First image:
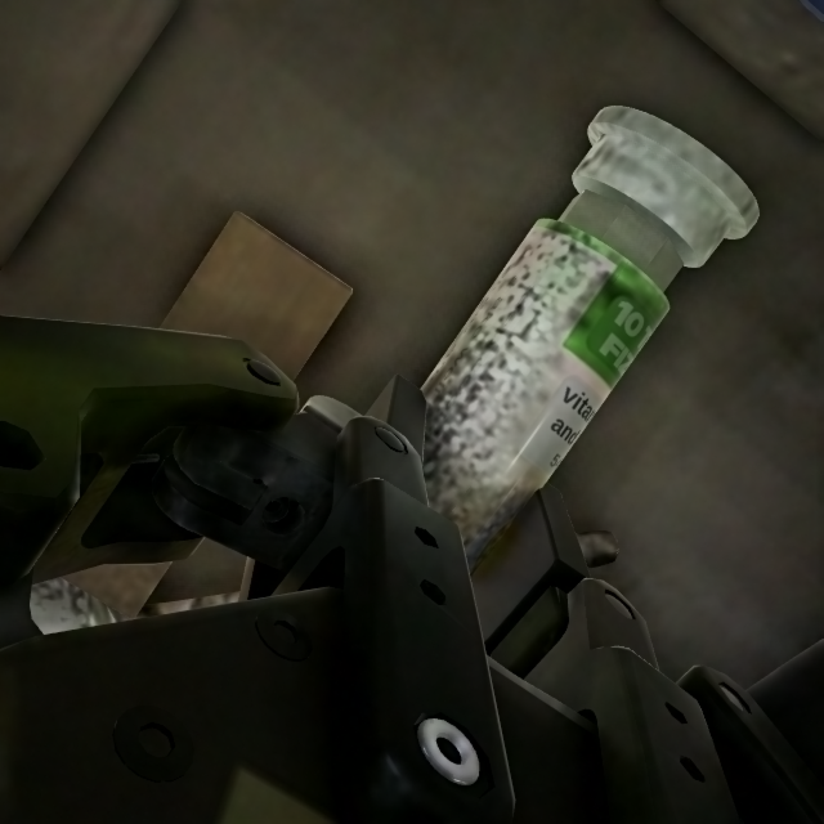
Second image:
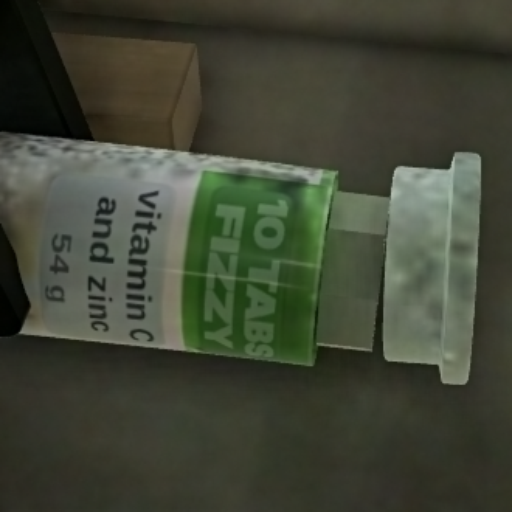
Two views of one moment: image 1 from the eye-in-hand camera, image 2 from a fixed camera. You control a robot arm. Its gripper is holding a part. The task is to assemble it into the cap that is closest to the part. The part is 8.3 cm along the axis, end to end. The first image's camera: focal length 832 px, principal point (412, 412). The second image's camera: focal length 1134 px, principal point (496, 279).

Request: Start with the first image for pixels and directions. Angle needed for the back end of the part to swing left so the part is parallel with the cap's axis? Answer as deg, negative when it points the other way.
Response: 1
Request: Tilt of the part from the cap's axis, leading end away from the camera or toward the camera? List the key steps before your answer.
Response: If it were straight, the part would be seen about 79° from end-on
It's seen about 74° from end-on
Its back end leans 79 - 74 = 5° toward the camera, so its leading end points away from the camera
Final answer: away
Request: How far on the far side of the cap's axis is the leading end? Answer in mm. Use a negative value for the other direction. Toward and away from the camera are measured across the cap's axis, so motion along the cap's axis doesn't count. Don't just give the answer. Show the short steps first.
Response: The first image: leading end at (627, 230), cap at (635, 221)
The second image: leading end at (381, 276), cap at (391, 263)
Let g be the gap along the axis, d the offset away from the first image's camera, and s the offset to the right in the first image
s ≈ -0.2 mm
In the first image it looks 2.0 mm out along the axis: 0.98 g + 0.2 d = 2.0
In the second image it looks 1.9 mm across the axis (down is positive): 0.87 d + 0.49 s = 1.9
Solving: g = 1.6 mm, d = 2.3 mm
Final answer: 2.3
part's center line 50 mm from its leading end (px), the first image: (468, 451)
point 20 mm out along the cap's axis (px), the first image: (568, 312)
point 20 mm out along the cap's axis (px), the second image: (255, 256)
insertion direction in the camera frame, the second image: [1.00, 0.05, 0.04]
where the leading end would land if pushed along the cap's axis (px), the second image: (391, 276)
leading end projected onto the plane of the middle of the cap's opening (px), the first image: (632, 223)
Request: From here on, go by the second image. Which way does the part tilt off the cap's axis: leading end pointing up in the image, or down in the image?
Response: down
